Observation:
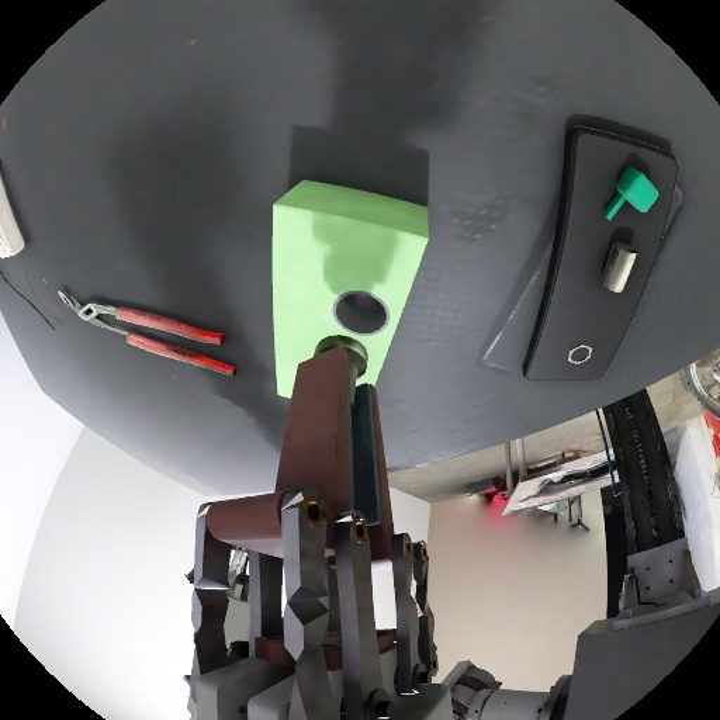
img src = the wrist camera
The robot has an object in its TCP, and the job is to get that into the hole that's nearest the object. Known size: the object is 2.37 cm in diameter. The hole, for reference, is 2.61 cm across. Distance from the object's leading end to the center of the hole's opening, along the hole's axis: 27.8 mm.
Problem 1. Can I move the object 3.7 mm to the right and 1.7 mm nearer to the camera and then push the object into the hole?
Not yet. Swing the object's back end 5 degrees to the left, pivoting on its leading end. Then make that move, and push it straight in.

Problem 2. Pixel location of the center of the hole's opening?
(360, 314)

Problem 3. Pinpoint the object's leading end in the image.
(341, 354)

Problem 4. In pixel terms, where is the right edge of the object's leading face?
(367, 360)

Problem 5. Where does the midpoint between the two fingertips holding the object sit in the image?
(338, 383)

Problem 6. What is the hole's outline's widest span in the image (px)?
52 px

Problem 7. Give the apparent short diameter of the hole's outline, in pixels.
39 px

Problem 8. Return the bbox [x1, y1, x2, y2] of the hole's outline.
[335, 293, 386, 333]

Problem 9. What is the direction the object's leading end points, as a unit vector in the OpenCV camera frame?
[0.08, -0.74, 0.67]

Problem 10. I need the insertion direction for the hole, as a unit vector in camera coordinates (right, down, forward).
[0.17, -0.74, 0.65]

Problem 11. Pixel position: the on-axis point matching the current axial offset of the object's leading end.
(350, 354)

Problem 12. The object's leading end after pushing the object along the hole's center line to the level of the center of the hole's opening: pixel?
(353, 314)
